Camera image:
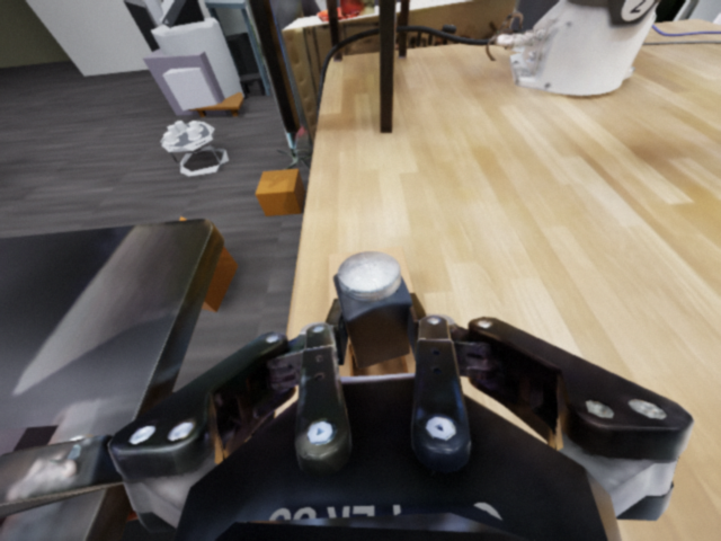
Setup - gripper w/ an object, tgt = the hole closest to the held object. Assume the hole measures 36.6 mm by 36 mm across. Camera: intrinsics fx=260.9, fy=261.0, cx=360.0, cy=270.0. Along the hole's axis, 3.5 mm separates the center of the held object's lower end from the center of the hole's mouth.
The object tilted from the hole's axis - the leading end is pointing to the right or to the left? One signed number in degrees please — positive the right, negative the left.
+1

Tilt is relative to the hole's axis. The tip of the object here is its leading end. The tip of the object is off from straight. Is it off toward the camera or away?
toward

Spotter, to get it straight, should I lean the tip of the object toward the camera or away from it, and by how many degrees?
Away from the camera, 9°

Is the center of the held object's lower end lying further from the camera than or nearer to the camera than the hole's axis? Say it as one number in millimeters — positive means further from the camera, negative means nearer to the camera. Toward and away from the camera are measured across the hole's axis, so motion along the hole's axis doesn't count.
+17.9

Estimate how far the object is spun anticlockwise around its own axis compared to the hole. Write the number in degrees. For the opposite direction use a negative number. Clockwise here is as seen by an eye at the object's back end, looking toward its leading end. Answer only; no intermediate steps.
+11

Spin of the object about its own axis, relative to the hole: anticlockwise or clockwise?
anticlockwise

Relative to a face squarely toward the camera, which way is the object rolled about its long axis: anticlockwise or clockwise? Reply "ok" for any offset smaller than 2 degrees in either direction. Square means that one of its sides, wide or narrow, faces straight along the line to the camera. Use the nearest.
anticlockwise

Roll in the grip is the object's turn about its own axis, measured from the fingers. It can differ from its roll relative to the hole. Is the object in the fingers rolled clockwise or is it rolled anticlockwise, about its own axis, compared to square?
anticlockwise

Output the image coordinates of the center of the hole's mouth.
(378, 367)

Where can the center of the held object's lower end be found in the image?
(376, 338)

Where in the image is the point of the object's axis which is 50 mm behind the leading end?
(371, 289)

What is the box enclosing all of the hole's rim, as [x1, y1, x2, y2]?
[348, 337, 412, 401]

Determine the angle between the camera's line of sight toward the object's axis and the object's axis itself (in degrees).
31 degrees

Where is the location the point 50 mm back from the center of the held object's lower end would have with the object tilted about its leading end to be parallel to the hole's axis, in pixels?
(373, 301)

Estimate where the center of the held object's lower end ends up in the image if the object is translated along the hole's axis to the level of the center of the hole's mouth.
(376, 340)
